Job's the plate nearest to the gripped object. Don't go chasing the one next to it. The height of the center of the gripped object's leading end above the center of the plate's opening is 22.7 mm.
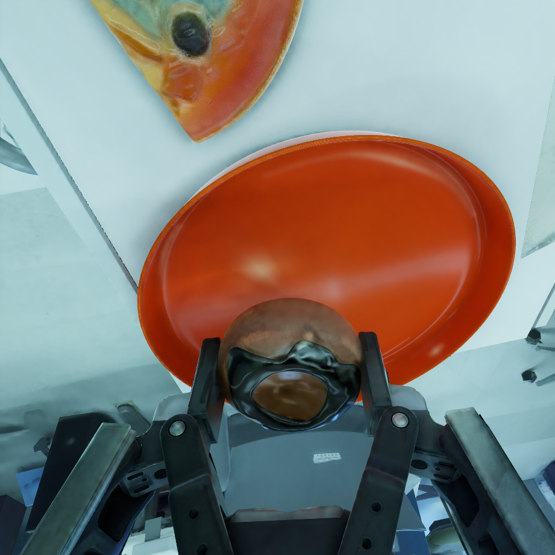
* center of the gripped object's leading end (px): (291, 348)
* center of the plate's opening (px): (334, 317)
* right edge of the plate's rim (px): (506, 274)
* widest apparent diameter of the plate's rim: 376 px
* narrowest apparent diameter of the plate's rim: 258 px
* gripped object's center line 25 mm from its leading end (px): (291, 393)
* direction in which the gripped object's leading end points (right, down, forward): [-0.03, -0.60, 0.80]
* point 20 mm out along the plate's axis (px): (344, 348)
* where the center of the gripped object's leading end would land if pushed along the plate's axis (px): (284, 312)
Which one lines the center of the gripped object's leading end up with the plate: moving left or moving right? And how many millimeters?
right, 23.1 mm
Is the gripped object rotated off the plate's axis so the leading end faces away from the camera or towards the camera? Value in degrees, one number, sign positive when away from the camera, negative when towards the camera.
10
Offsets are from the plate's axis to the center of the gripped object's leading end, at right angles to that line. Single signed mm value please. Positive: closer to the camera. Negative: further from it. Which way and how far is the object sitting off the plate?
13.0
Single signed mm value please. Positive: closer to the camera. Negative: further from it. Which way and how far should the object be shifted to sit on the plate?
-13.0
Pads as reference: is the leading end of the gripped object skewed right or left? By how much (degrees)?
0°
